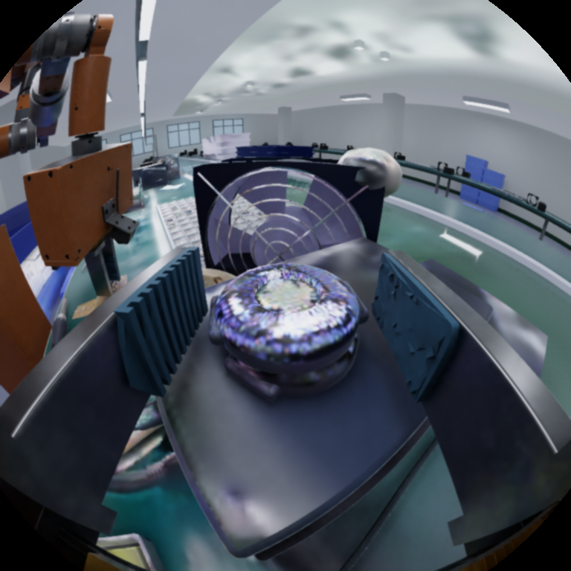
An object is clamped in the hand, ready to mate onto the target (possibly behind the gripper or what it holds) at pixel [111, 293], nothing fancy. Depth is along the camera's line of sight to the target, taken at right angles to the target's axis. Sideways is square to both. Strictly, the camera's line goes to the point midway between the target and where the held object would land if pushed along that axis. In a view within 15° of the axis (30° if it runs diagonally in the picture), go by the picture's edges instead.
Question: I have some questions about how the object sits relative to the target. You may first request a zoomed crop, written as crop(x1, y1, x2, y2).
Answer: crop(60, 240, 160, 340)
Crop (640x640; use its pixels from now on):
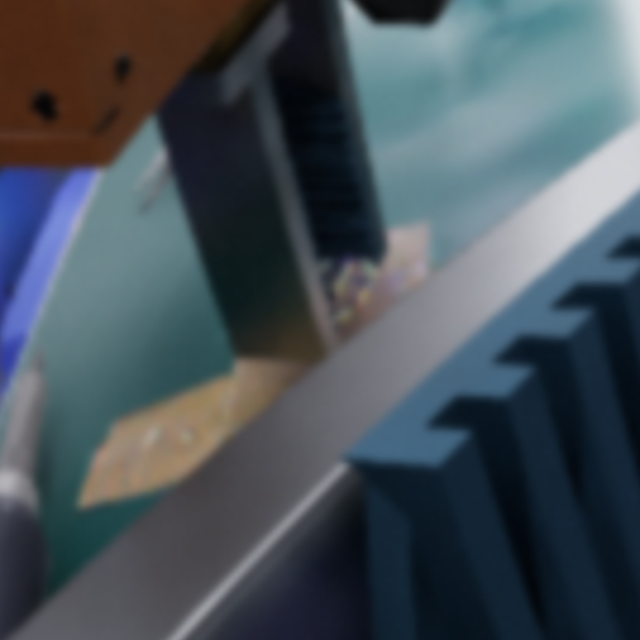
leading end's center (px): (312, 295)
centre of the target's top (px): (327, 342)
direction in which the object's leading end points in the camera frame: [-0.07, 0.79, 0.61]
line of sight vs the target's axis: 64 degrees
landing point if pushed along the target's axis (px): (329, 335)
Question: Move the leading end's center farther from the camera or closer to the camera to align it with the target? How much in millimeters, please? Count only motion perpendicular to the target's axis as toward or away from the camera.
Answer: Hard to tell from this view: probably between 6.0 mm closer and 4.0 mm farther. A closer look or another angle would help.
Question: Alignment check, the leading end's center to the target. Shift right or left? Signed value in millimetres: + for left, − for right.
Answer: 0.8
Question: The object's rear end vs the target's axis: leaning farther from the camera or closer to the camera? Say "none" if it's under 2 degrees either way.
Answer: closer
